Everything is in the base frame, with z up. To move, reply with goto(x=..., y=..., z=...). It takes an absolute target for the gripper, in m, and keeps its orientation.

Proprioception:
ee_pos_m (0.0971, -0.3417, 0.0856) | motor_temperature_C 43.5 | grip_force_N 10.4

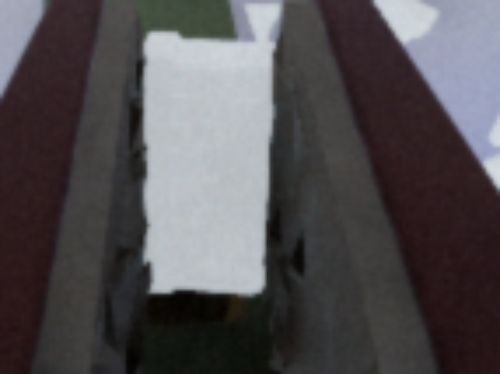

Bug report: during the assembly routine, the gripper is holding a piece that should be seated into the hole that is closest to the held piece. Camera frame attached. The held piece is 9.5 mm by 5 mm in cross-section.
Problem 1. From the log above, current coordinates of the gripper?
(0.0971, -0.3417, 0.0856)
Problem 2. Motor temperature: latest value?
43.5 C
